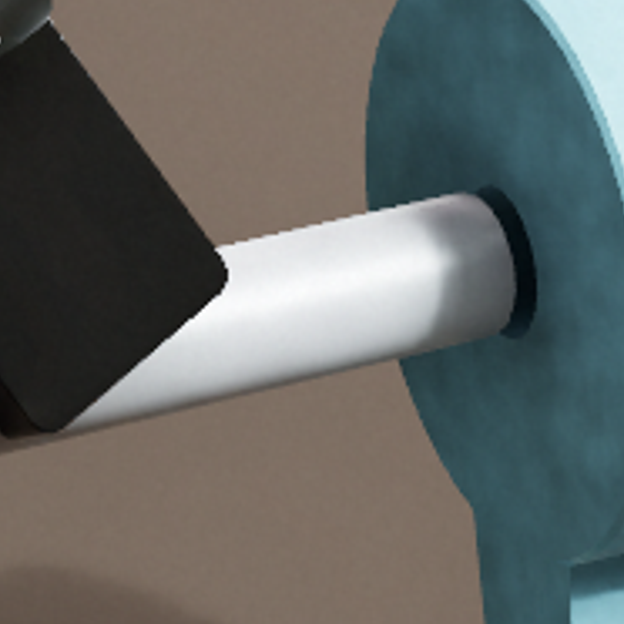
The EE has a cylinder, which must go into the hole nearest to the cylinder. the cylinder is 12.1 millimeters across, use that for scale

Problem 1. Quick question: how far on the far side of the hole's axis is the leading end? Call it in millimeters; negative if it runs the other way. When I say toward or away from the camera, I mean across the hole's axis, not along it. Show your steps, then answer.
Leading end at [478, 263], hole at [500, 262]
Gap along the axis ≈ 2.1 mm
Pushed straight in, it lands at [501, 258]
Its miss has a component of 2.0 px towards the camera
Scale that way ≈ 5.11 px/mm
Offset = 2.0 / 5.11 = 0.4 mm
Answer: -0.4

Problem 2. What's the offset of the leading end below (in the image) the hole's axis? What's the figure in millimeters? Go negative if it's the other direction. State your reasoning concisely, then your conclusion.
Leading end at [478, 263], hole at [500, 262]
Gap along the axis ≈ 2.1 mm
Pushed straight in, it lands at [501, 258]
Its miss has a component of 3.5 px up in the image
Scale that way ≈ 12.11 px/mm
Offset = 3.5 / 12.11 = 0.3 mm
Answer: -0.3

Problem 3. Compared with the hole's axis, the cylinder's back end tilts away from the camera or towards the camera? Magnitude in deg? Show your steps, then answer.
If it were straight, the cylinder would be seen about 65° from end-on
It's seen about 61° from end-on
Its back end leans 65 - 61 = 4° towards the camera, so its leading end points away from the camera
Answer: 4° towards
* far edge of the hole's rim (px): [468, 269]
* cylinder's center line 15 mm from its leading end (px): [321, 300]
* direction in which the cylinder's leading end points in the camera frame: [0.82, -0.18, 0.54]
